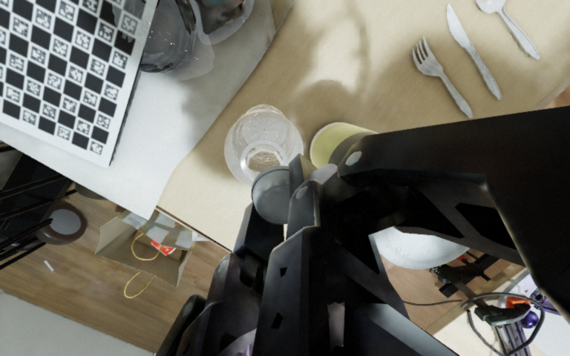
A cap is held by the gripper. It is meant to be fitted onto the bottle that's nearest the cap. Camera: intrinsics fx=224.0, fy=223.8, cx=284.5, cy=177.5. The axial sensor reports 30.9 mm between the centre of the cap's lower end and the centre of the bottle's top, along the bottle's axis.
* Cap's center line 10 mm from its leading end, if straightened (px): (282, 199)
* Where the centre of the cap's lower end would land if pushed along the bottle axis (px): (277, 172)
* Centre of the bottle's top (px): (264, 167)
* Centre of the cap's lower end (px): (280, 191)

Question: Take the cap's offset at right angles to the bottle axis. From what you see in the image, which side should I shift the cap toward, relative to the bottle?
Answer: The left

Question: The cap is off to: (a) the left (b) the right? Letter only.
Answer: b
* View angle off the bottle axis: 17 degrees
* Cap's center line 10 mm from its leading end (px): (282, 203)
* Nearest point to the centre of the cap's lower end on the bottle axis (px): (264, 185)
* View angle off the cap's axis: 34 degrees

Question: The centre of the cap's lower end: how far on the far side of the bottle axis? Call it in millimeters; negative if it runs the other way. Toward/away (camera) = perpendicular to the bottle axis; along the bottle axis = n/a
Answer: 3.9

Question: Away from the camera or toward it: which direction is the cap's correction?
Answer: Toward the camera.

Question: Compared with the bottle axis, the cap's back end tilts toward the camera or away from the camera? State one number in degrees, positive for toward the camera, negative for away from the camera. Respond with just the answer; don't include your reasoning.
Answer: -11
